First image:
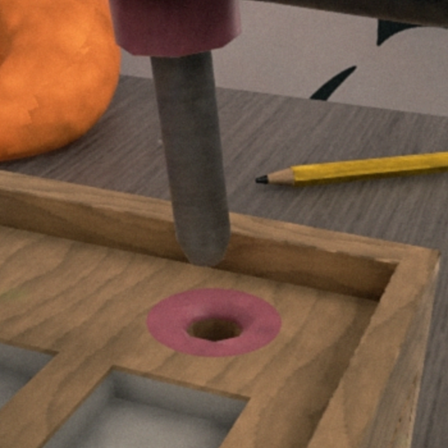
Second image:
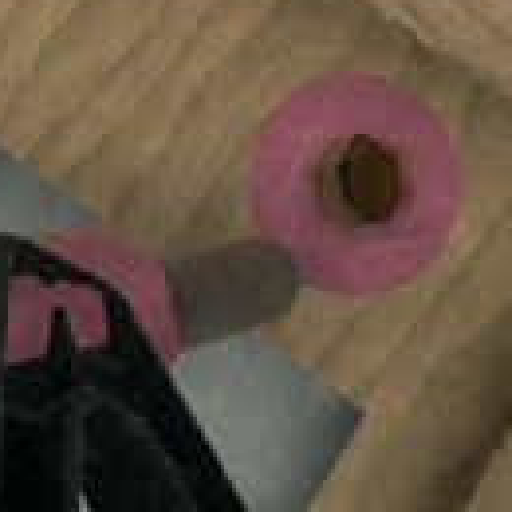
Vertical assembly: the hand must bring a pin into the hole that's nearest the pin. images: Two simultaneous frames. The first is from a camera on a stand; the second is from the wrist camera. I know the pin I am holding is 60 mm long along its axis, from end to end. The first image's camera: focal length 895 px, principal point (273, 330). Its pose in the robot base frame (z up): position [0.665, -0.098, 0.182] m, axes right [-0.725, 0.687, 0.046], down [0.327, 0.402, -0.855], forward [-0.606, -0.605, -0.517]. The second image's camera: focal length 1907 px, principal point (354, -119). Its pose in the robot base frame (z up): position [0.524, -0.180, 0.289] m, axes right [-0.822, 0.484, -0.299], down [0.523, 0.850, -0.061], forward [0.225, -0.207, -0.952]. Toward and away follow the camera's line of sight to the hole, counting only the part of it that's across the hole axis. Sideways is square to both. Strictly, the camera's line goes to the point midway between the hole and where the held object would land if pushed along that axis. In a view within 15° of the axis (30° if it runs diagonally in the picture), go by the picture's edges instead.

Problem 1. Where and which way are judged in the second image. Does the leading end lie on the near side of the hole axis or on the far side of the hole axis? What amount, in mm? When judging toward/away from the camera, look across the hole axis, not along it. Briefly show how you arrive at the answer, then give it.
The second image: leading end at (278, 274), hole at (352, 184)
The first image: leading end at (207, 260), hole at (214, 320)
Let g be the gap along the axis, d the offset away from the second image's camera, and s the offset downward in the second image
s ≈ 5.7 mm
In the second image it looks 8.8 mm out along the axis: 0.31 g + 0.95 d - 0.05 s = 8.8
In the first image it looks 8.9 mm out along the axis: 0.86 g - 0.26 d - 0.44 s = 8.9
Solving: g = 14.7 mm, d = 4.8 mm
So: 4.8 mm to the far side

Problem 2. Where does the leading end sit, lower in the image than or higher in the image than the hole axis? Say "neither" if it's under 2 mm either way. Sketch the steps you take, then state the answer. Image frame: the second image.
Leading end at (278, 274), hole at (352, 184)
Gap along the axis ≈ 14.7 mm
Pushed straight in, it lands at (328, 254)
Its miss has a component of 58.7 px toward the bottom of the picture
Scale that way ≈ 10.26 px/mm
Offset = 58.7 / 10.26 = 5.7 mm
So: Lower

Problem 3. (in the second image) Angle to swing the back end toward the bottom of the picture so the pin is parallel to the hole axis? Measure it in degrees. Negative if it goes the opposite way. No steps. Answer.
3

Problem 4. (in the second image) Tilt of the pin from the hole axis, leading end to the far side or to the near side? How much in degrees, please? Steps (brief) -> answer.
If it were straight, the pin would be seen about 21° from end-on
It's seen about 28° from end-on
Its back end leans 28 - 21 = 7° to the far side, so its leading end points to the near side
So: 7° to the near side
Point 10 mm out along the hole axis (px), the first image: (215, 265)
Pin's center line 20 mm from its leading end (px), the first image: (190, 130)
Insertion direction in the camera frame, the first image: [-0.05, 0.86, 0.52]
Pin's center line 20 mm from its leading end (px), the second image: (169, 305)
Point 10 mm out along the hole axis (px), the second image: (320, 193)
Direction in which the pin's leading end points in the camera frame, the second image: [0.41, 0.06, 0.91]
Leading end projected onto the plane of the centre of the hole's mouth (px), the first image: (206, 344)
